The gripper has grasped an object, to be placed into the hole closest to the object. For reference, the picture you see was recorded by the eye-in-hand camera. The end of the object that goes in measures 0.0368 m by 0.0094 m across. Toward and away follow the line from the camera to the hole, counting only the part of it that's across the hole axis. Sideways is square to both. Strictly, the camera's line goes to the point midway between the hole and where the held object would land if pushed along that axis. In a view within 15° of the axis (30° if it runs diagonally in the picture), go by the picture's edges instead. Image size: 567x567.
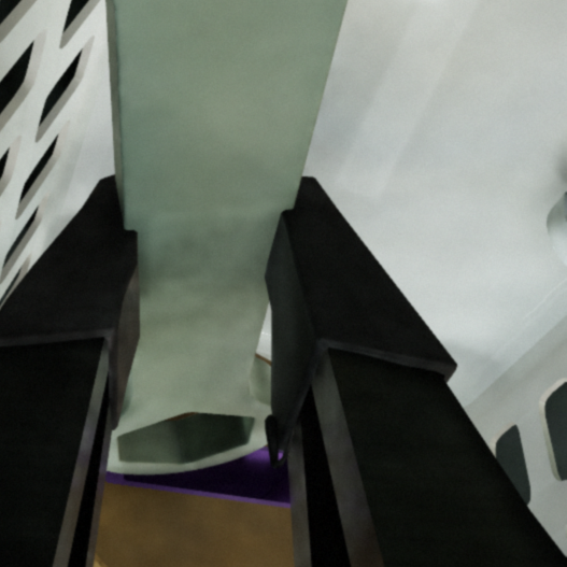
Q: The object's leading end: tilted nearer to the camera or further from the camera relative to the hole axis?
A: Further

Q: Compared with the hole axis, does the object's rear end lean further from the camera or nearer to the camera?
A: Nearer

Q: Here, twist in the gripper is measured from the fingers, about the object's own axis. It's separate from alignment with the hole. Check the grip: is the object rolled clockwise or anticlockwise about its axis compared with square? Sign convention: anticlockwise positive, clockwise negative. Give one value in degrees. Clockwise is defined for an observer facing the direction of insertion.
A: 11

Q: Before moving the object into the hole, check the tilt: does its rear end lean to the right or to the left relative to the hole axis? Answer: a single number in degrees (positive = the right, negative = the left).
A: -8

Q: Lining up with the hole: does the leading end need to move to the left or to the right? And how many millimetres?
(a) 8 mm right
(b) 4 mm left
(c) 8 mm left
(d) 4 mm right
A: a

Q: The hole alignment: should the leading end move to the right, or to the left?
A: Right

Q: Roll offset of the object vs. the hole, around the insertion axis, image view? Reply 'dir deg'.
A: ccw 10

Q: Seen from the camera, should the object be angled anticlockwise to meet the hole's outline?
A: No
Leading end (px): x=177, y=450
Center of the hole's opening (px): x=215, y=467
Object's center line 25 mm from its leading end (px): x=182, y=403
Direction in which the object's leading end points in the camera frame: [-0.02, 0.47, 0.88]
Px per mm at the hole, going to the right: 5.0
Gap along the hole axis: 2 mm
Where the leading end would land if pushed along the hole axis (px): x=173, y=455
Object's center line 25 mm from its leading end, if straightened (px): x=219, y=386
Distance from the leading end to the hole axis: 9 mm
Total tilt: 18 degrees
